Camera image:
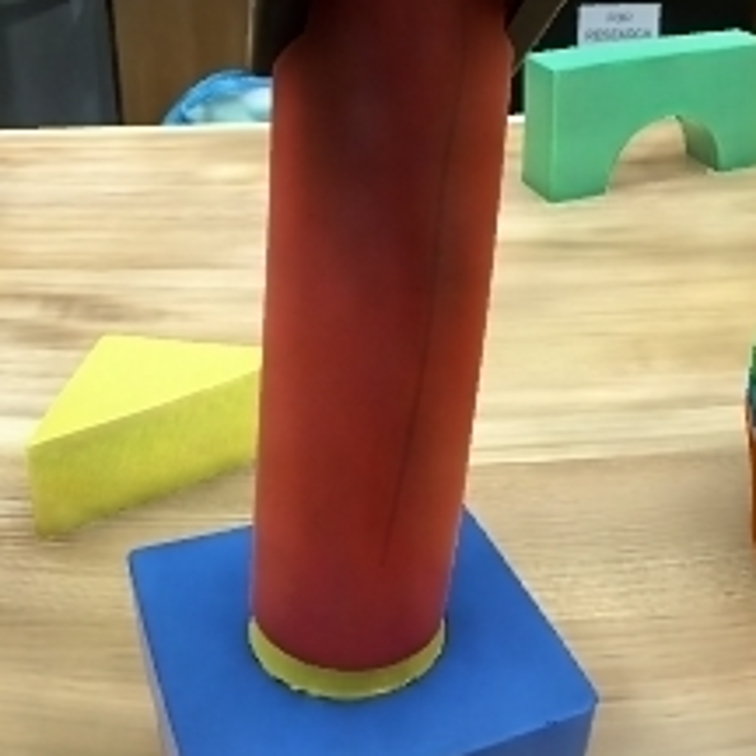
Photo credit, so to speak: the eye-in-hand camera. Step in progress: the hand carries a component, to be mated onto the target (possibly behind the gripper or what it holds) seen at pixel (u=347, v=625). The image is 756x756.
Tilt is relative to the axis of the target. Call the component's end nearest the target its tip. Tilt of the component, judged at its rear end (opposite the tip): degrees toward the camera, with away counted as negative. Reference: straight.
-2.5°
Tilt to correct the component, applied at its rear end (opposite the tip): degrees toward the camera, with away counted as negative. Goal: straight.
2.5°
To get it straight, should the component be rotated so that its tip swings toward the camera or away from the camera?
Away from the camera
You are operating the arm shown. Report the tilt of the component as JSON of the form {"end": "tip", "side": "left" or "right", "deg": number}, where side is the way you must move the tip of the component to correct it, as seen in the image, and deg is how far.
{"end": "tip", "side": "right", "deg": 4.8}
